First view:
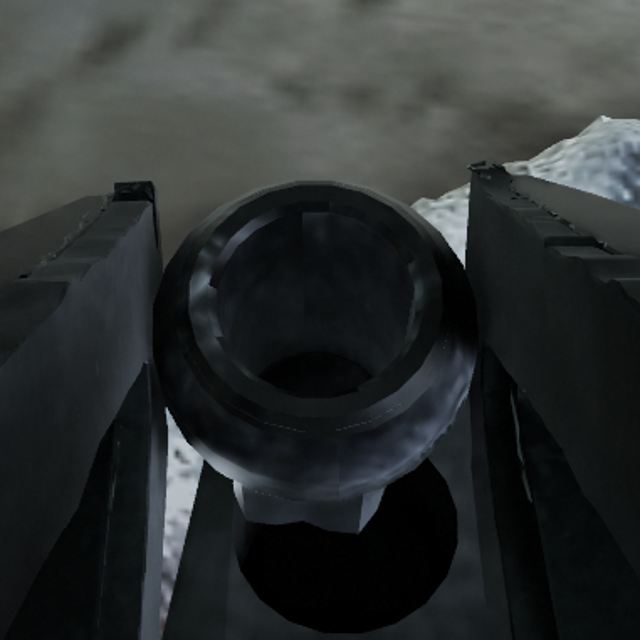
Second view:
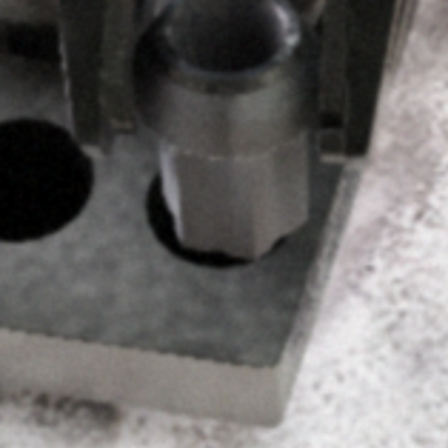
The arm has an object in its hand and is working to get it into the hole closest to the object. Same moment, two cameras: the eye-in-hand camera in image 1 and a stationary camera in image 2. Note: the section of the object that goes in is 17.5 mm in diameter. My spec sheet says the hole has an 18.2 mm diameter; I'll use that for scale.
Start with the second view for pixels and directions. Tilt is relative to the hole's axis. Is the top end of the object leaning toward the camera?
No
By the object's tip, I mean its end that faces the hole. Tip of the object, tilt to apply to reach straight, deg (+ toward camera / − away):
-10°
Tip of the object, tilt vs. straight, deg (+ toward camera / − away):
10°
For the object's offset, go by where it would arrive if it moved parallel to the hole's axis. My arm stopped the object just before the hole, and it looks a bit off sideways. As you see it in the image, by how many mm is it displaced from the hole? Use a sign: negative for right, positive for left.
-1.5 mm
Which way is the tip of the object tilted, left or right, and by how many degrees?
Left, 2 degrees
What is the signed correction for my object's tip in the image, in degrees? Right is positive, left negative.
2°
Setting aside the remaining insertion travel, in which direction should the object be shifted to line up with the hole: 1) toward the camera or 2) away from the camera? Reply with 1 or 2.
2
